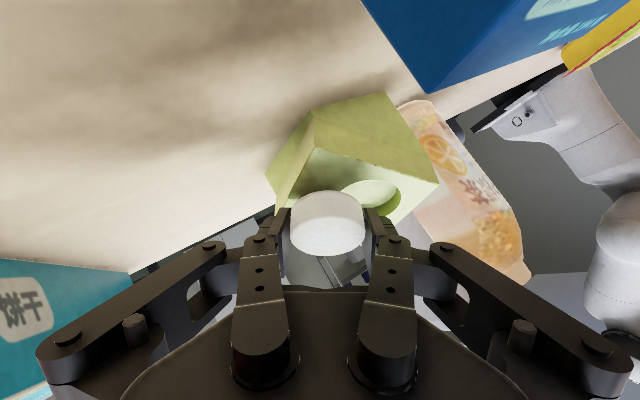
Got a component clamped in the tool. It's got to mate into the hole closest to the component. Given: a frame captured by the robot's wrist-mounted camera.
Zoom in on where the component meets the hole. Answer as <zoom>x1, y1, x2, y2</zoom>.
<zoom>140, 40, 420, 320</zoom>
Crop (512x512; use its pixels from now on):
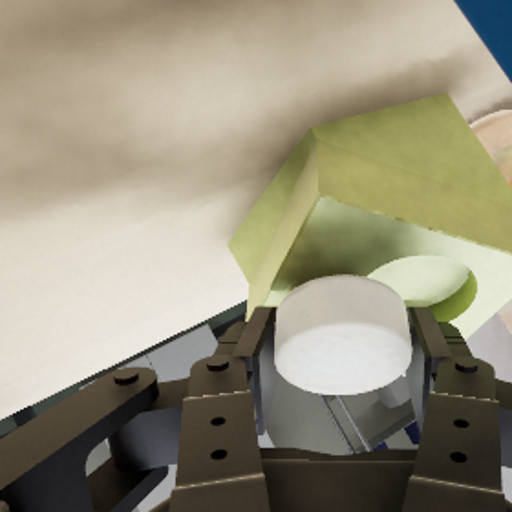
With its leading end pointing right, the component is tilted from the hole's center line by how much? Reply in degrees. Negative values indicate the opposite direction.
0
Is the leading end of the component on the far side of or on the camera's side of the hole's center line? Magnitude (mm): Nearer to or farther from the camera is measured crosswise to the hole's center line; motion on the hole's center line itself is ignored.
camera's side, 12.4 mm
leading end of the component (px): [340, 315]
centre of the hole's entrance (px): [415, 297]
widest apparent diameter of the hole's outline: 124 px
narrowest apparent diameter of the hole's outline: 74 px
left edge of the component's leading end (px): [277, 323]
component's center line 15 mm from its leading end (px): [343, 358]
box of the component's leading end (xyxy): [276, 273, 405, 350]
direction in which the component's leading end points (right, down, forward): [-0.03, -0.78, 0.62]
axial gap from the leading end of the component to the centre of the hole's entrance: 13.4 mm
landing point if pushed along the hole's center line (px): [338, 281]
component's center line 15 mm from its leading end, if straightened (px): [343, 358]
